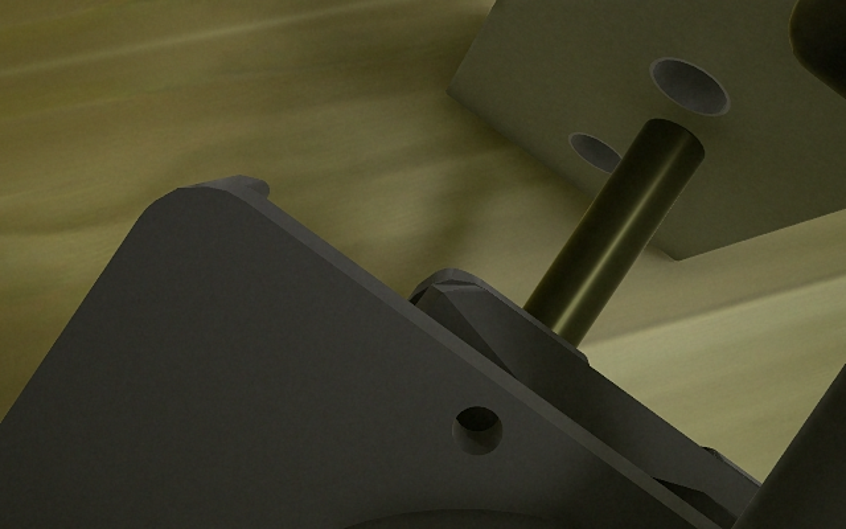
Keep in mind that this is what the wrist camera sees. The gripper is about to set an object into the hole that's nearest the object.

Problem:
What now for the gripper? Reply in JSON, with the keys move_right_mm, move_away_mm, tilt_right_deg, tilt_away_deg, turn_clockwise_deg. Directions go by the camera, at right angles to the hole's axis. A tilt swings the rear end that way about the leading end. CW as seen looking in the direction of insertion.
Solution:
{"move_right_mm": -3.3, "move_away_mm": -8.6, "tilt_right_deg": -1, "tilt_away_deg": 1, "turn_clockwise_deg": 0}
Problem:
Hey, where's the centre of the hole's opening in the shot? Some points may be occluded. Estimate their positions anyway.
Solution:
(689, 87)
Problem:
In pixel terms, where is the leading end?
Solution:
(676, 138)
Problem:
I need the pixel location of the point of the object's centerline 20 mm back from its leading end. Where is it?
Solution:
(624, 218)
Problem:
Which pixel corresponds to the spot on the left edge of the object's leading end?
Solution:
(646, 120)
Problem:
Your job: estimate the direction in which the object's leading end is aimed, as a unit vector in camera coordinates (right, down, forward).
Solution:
[0.56, -0.80, 0.21]
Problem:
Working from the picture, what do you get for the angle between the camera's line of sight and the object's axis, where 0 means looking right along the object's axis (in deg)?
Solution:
63.5
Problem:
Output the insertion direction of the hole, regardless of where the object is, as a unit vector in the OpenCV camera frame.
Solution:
[0.57, -0.80, 0.19]
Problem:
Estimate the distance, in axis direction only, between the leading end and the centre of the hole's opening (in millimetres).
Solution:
6.3
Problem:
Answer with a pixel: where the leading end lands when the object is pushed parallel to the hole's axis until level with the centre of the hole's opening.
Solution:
(692, 113)
